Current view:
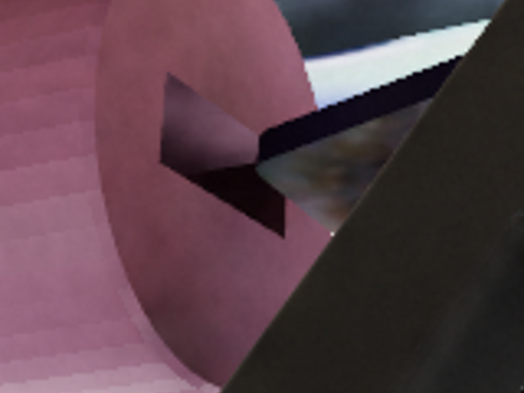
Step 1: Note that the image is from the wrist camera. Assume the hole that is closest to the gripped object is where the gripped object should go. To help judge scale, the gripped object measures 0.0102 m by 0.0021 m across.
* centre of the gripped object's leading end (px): (307, 196)
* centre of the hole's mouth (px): (228, 159)
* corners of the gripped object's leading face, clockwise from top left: (252, 134), (361, 224), (359, 255), (248, 166)
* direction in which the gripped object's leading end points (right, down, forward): [-0.88, 0.33, 0.34]
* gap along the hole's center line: 3.1 mm
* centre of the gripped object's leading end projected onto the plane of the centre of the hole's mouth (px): (257, 205)
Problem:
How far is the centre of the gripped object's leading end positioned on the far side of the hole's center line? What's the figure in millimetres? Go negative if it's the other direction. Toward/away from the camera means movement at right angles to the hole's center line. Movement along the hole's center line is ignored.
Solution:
2.4
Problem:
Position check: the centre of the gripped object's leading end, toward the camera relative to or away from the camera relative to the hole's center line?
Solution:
away
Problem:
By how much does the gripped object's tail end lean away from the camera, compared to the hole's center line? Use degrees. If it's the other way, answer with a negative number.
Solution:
-6
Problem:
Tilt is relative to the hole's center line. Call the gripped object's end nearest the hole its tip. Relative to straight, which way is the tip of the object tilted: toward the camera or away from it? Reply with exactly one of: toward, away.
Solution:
away
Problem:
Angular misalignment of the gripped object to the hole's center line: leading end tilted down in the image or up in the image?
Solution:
down
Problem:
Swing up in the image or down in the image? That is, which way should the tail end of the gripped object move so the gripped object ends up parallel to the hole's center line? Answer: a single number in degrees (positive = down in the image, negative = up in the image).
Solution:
9
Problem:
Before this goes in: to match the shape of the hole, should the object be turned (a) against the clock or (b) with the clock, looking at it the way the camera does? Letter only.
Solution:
a
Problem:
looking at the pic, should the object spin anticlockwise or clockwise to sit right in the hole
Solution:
anticlockwise
